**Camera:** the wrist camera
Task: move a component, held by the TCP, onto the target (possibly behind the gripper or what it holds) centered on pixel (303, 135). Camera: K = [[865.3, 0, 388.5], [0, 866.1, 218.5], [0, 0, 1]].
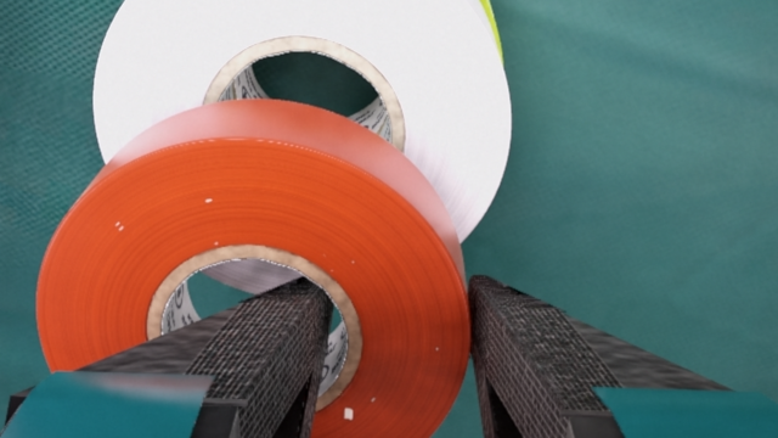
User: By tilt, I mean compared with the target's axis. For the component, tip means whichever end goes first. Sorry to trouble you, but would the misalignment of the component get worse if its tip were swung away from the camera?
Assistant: Yes
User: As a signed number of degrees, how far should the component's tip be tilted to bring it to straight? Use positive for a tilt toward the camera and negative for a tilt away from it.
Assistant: +4°
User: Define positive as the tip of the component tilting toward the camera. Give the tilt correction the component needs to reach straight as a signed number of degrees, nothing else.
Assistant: 4
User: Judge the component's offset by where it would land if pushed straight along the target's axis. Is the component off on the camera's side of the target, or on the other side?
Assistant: the other side
